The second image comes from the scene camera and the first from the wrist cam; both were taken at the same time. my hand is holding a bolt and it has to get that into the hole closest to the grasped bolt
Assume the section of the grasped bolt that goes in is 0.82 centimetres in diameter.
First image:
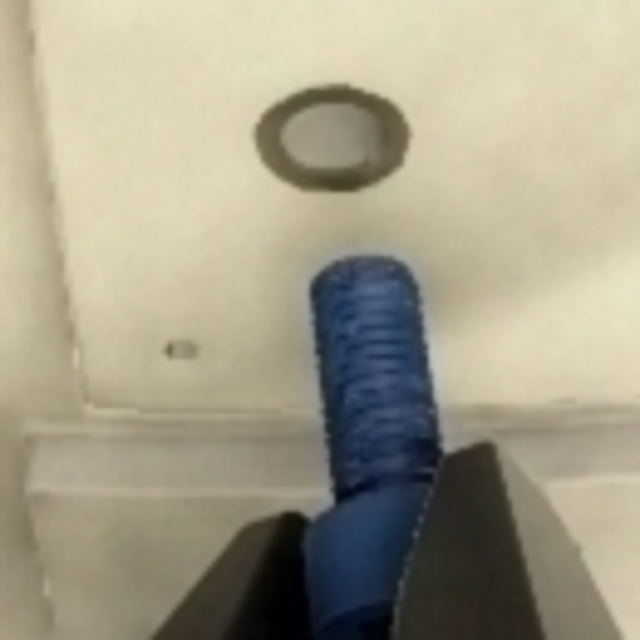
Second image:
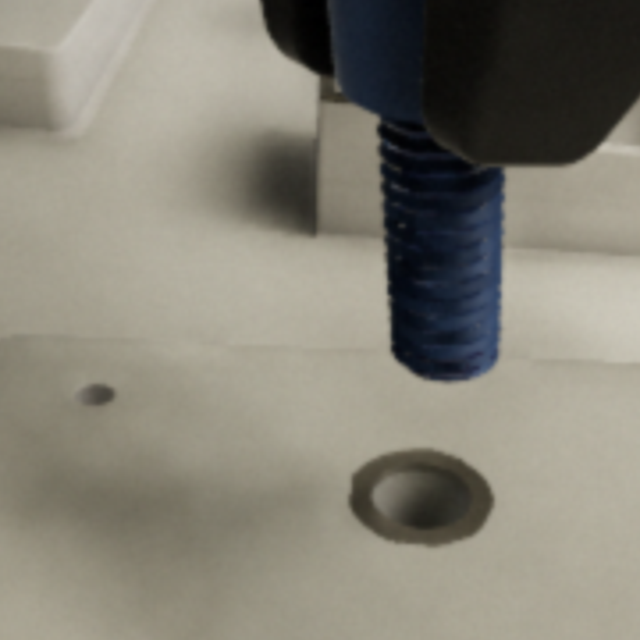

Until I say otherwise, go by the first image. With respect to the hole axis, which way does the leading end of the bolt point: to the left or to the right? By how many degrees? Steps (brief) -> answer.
Leading end at [363, 284]
20 mm back along its center line: [394, 522]
If it were straight, that would be at [378, 506]
The difference has a component of 15.6 px to the right
At about 14.68 px/mm, that's 15.6 / 14.68 = 1.1 mm
Its back end leans asin(1.1 / 20) = 3° that way, so its leading end points to the left
So: Left, 3°
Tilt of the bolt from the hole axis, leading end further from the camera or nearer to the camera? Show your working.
Leading end at [363, 284]
20 mm back along its center line: [394, 522]
If it were straight, that would be at [378, 506]
The difference has a component of 19.2 px further from the camera
At about 7.42 px/mm, that's 19.2 / 7.42 = 2.6 mm
Its back end leans asin(2.6 / 20) = 7° that way, so its leading end points nearer to the camera
So: Nearer
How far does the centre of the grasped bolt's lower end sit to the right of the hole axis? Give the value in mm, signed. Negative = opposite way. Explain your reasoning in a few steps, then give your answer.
Leading end at [363, 284], hole at [333, 140]
Gap along the axis ≈ 15.8 mm
Pushed straight in, it lands at [353, 138]
Its miss has a component of 19.9 px to the right
Scale that way ≈ 12.08 px/mm
Offset = 19.9 / 12.08 = 1.6 mm
So: 1.6
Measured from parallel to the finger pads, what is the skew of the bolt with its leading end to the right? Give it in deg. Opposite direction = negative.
0
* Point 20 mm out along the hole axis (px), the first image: [343, 329]
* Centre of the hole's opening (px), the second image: [422, 494]
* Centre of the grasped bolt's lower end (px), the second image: [445, 351]
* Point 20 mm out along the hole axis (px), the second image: [446, 292]
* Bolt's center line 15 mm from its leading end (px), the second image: [442, 165]
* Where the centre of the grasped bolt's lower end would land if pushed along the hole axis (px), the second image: [426, 507]
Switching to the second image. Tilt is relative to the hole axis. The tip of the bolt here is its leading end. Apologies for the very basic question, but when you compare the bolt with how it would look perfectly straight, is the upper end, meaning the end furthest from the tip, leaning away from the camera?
No
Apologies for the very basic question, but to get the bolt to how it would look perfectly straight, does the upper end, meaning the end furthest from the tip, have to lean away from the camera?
Yes
